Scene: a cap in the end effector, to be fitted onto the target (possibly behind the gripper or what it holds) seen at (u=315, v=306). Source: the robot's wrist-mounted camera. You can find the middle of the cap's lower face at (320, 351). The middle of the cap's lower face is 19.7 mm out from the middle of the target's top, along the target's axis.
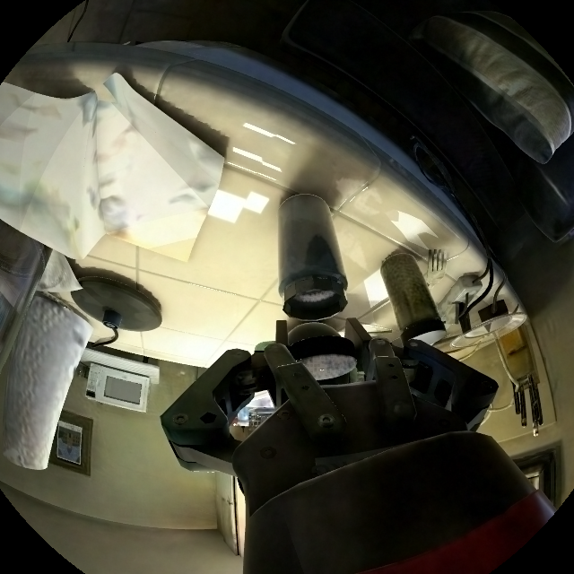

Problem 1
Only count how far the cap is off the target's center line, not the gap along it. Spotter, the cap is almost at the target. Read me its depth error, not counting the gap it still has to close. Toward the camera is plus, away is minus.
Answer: -24.3 mm
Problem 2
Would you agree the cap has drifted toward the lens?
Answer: No
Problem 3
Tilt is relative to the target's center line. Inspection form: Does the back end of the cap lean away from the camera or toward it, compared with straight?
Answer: The back end leans 6° toward the camera.
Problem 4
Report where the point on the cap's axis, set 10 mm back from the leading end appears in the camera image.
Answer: (321, 366)
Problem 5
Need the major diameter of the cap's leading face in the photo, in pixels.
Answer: 69 px
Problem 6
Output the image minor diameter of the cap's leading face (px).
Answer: 28 px
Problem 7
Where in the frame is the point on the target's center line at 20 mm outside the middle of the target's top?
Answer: (318, 338)
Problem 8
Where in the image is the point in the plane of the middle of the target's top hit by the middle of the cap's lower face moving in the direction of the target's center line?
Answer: (317, 323)
